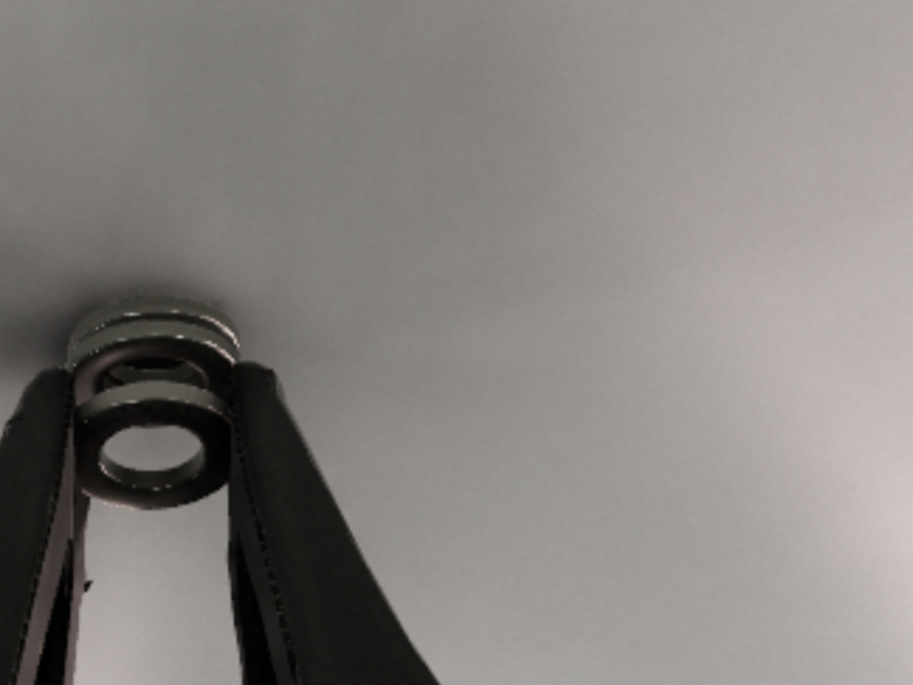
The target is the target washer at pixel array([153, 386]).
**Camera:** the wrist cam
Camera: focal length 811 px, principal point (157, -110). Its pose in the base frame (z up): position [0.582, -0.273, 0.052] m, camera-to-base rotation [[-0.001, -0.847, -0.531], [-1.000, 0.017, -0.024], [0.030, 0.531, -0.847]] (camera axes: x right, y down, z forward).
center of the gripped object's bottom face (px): (151, 439)
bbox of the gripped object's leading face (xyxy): [60, 379, 242, 493]
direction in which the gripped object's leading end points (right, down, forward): [-0.03, -0.42, 0.90]
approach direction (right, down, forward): [-0.03, -0.53, 0.85]
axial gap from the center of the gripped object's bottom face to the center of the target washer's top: 4.4 mm
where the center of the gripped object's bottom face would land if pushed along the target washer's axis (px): (151, 395)
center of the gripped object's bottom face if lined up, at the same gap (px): (154, 430)

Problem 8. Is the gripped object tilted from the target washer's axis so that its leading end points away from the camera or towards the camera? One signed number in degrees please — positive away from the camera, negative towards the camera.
7

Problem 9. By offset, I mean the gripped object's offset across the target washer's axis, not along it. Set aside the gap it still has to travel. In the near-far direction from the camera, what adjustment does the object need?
Move it nearer the camera.

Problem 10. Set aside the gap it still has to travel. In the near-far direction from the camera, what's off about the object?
It's too far from the camera.

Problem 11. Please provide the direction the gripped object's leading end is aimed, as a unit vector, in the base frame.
[-0.12, 0.00, -0.99]

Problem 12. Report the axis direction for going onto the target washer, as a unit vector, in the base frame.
[0.00, 0.00, -1.00]
